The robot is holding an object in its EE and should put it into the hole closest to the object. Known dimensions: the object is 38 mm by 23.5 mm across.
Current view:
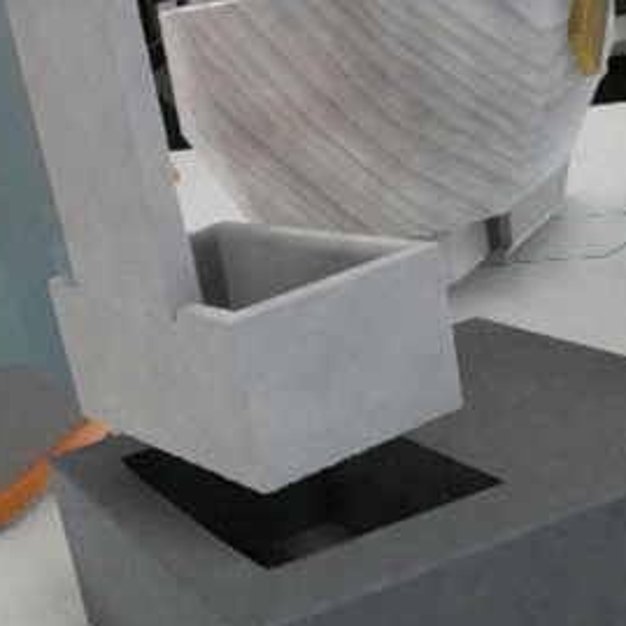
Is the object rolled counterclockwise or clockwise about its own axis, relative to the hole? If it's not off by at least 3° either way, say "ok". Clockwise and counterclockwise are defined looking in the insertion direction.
counterclockwise

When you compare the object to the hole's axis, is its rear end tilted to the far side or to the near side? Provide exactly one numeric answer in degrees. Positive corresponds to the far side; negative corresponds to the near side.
-1

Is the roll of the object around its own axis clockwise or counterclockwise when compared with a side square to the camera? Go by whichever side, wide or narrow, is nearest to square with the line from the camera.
counterclockwise
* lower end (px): (256, 412)
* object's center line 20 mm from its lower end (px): (217, 223)
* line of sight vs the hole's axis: 69°
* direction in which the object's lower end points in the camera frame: [0.22, 0.90, 0.38]
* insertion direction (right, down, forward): [0.21, 0.91, 0.37]
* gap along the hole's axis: 0.0070 m
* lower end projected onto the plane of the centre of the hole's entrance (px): (268, 474)
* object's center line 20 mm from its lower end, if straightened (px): (220, 222)
